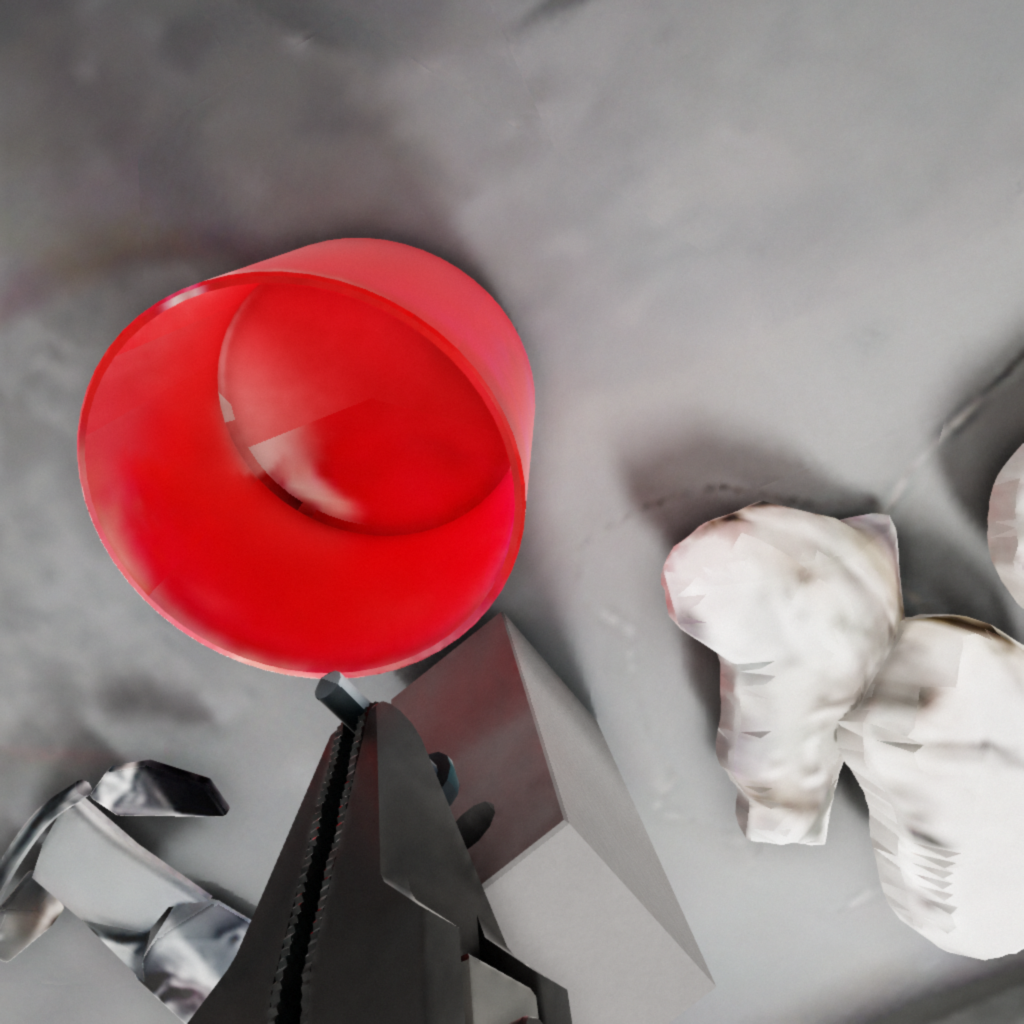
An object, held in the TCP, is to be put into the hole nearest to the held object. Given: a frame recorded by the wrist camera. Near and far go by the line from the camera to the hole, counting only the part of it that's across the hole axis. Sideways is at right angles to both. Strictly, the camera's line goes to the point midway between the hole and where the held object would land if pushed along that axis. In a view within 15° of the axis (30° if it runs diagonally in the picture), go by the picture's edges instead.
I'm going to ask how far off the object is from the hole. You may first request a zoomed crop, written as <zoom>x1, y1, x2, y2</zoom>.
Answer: <zoom>220, 610, 520, 910</zoom>
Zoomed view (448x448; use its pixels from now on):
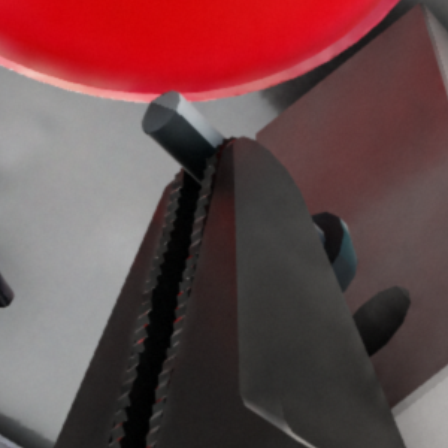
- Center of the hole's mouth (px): (372, 325)
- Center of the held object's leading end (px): (336, 278)
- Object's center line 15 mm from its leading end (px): (216, 163)
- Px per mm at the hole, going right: 12.7
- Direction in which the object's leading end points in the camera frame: [0.58, 0.70, 0.41]
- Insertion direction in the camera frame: [0.62, 0.75, 0.23]
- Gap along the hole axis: 5.2 mm
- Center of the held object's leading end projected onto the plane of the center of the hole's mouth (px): (377, 322)
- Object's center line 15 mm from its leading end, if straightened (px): (213, 147)
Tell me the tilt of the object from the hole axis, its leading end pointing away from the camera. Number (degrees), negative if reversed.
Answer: 11
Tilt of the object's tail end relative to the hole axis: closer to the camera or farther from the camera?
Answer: Closer
